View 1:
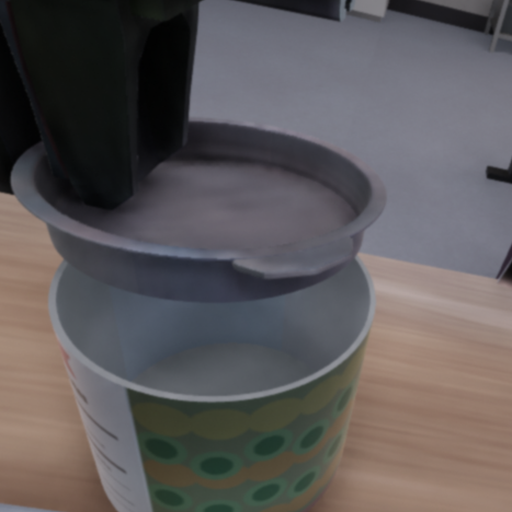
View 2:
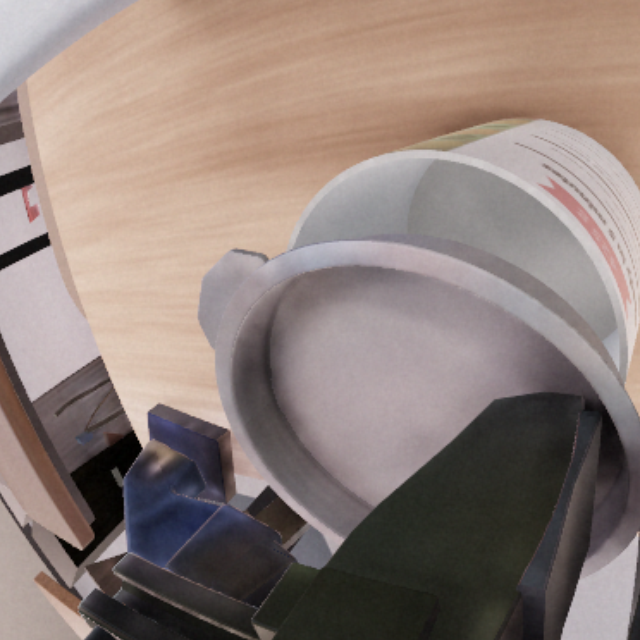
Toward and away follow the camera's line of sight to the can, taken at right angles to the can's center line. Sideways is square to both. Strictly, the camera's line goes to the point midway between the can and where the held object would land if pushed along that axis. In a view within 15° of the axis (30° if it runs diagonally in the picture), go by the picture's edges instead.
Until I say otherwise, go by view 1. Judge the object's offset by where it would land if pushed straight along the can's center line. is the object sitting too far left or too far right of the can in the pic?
too far left

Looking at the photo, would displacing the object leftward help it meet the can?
No

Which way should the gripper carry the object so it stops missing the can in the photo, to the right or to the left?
It should carry it to the right.

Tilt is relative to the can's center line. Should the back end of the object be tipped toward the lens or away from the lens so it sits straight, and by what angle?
Toward the lens, 6°

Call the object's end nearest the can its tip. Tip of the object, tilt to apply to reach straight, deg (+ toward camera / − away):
-6°

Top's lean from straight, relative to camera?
6° away from the camera.

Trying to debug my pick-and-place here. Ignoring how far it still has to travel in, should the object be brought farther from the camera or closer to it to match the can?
Closer

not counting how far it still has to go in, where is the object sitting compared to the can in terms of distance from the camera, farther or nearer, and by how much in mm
farther, 7.6 mm
